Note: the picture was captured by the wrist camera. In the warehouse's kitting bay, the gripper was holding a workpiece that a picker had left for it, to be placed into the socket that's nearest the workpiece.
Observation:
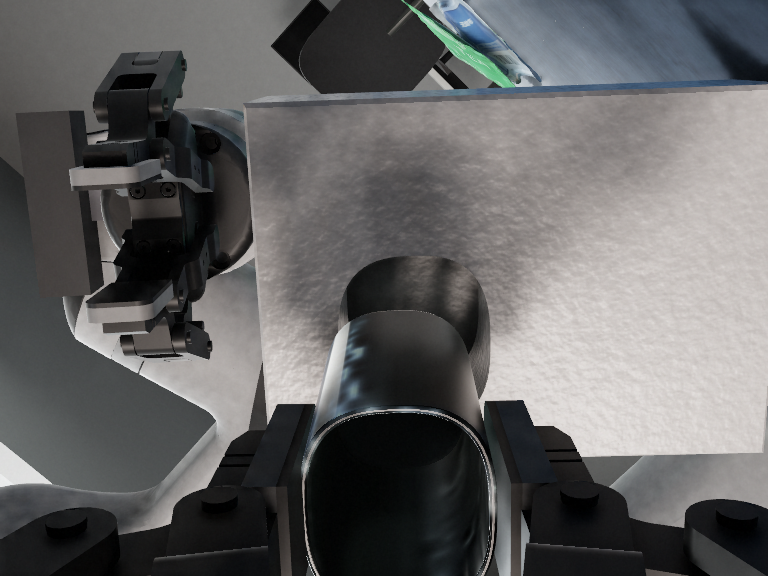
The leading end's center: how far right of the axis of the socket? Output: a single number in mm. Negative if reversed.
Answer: -3.5

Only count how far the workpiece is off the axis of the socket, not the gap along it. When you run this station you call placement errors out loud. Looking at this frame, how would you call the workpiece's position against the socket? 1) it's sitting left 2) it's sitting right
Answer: 1

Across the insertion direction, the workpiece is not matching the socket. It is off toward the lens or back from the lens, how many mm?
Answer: Back from the lens, 9.9 mm.

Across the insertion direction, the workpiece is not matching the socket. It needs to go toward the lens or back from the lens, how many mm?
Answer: Toward the lens, 9.9 mm.

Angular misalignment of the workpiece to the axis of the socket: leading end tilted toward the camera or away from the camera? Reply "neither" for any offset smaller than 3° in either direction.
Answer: neither
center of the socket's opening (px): (414, 343)
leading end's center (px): (398, 390)
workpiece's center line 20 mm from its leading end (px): (398, 432)
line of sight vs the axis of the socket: 18.8°
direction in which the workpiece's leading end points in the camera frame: [0.02, -0.28, 0.96]
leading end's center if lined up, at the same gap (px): (414, 346)
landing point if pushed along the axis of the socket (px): (398, 386)
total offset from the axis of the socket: 10.5 mm
